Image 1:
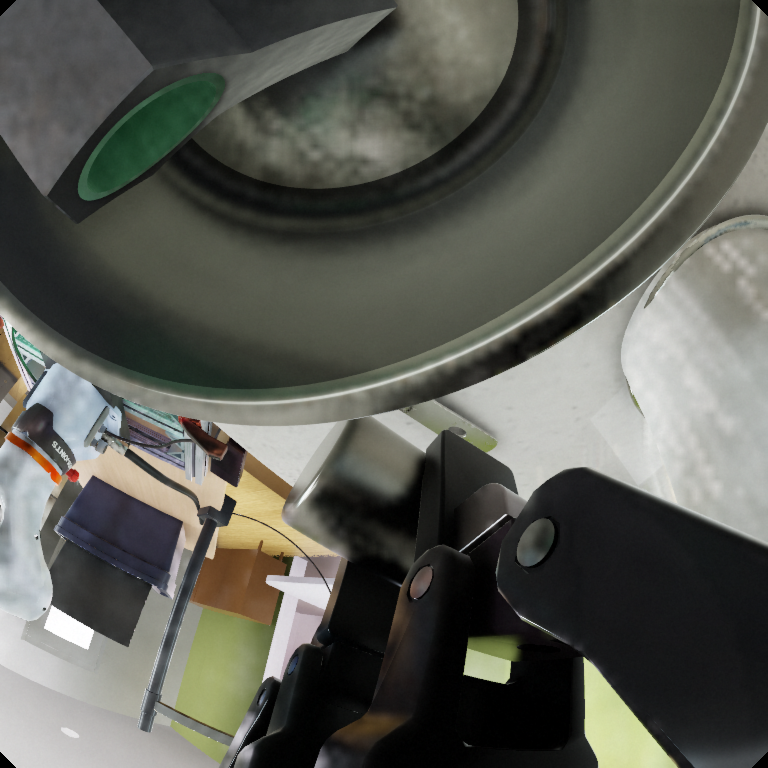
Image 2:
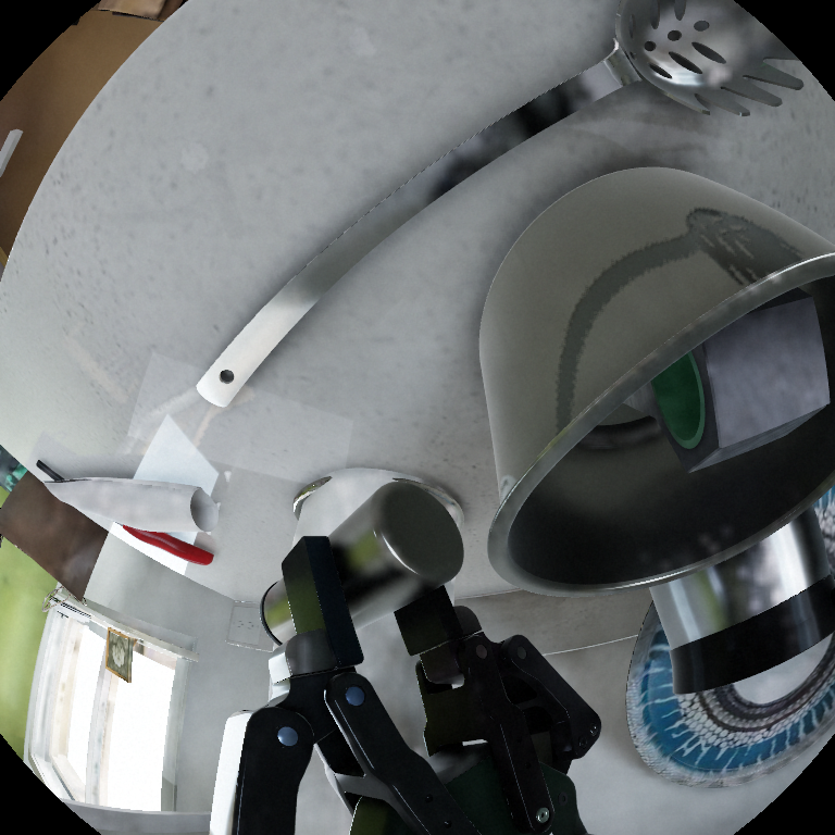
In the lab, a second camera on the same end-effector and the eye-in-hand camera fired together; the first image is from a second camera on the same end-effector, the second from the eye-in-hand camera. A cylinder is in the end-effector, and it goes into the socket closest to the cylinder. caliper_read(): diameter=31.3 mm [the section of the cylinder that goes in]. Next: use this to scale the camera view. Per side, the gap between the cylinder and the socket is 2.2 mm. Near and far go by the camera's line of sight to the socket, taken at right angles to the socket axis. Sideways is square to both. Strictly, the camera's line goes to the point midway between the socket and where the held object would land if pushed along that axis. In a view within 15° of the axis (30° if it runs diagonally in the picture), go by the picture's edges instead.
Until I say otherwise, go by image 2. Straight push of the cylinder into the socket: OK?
No. Swing the cylinder's rear end 24 degrees up in the image and 16 degrees closer to the camera, pivoting on its leading end. Move the cylinder 0.0214 m up in the image and 0.0179 m farther from the camera. Then push it straight in.
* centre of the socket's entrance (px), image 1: (151, 137)
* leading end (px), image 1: (315, 460)
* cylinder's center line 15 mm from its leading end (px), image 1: (369, 495)
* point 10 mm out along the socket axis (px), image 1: (175, 167)
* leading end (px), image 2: (424, 527)
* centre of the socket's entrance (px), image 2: (672, 382)
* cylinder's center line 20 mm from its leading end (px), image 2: (380, 559)
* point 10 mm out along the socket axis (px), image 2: (643, 391)
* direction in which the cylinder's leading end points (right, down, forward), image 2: [0.63, -0.65, -0.43]
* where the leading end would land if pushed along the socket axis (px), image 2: (716, 451)
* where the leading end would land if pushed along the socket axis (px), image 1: (52, 186)
